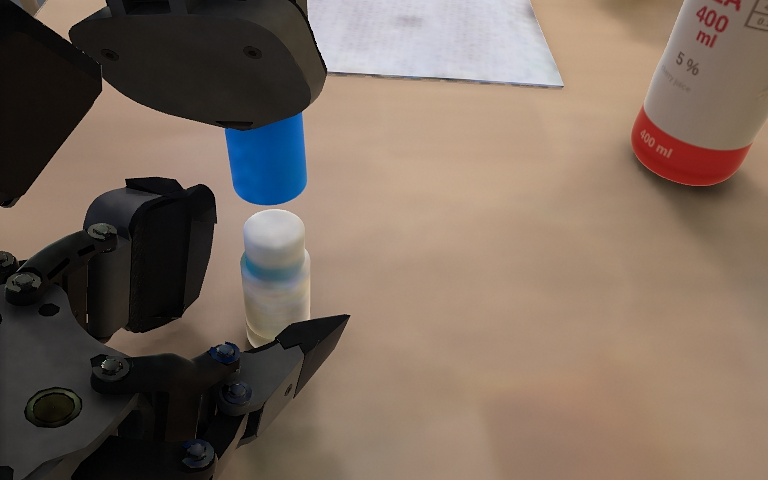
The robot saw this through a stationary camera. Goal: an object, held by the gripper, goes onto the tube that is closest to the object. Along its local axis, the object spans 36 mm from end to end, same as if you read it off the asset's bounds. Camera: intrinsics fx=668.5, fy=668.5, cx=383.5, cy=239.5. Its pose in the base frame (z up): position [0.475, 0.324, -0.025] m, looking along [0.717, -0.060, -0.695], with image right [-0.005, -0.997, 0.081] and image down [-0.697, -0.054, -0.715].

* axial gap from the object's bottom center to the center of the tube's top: 20.9 mm
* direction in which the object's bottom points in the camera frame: [-0.03, 0.72, 0.69]

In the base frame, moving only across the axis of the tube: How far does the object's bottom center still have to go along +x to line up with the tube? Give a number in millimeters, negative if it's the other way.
-0.3
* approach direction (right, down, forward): [-0.08, 0.71, 0.69]

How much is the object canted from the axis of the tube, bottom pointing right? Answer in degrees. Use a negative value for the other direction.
2.9

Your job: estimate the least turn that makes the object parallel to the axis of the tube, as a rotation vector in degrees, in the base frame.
[3, 0, 0]
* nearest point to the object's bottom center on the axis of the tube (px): [271, 182]
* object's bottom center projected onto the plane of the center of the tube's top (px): [272, 226]

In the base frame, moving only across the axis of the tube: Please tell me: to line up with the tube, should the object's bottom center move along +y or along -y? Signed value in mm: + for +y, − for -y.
-0.5
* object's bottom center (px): [270, 181]

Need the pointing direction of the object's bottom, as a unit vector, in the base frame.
[0.00, -0.05, -1.00]
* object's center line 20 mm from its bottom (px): [264, 132]
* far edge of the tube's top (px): [272, 207]
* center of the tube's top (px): [273, 227]
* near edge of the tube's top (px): [275, 249]
